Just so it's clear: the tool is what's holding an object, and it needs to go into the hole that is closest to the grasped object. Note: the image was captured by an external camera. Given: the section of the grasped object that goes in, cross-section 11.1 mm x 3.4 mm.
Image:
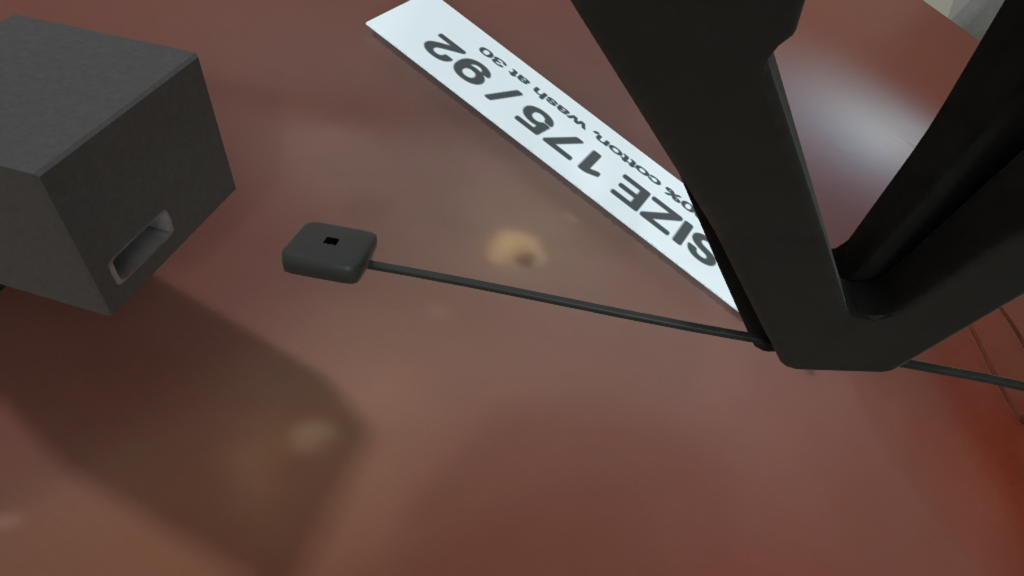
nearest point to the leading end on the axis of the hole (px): (305, 290)
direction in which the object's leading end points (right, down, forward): [-0.98, -0.19, 0.05]

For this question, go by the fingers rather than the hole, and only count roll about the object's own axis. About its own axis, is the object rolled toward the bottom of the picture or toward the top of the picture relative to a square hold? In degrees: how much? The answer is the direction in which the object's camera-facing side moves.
17.9 degrees up
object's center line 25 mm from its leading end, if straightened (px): (460, 287)

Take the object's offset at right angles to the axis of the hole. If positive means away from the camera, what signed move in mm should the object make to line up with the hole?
+7.6 mm

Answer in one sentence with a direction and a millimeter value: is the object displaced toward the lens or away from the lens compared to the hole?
It is displaced 7.6 mm toward the lens.

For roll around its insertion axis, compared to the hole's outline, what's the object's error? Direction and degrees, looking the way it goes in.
Clockwise 15.0°

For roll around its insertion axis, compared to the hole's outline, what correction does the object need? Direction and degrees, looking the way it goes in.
Counterclockwise 15.0°

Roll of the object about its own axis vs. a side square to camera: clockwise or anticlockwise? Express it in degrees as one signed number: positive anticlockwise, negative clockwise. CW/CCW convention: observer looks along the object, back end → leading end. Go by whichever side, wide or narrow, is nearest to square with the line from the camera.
+31.0

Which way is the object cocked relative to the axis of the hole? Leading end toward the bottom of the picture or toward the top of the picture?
down

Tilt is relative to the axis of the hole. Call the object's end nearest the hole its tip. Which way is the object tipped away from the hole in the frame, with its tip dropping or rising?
dropping
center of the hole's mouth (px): (142, 246)
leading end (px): (292, 244)

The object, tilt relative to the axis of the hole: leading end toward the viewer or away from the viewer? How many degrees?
7.4 degrees toward

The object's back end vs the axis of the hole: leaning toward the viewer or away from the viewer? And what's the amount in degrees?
7.4 degrees away
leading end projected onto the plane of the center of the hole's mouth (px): (119, 199)
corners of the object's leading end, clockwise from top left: (307, 217), (307, 237), (276, 272), (276, 251)
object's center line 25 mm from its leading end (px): (467, 278)
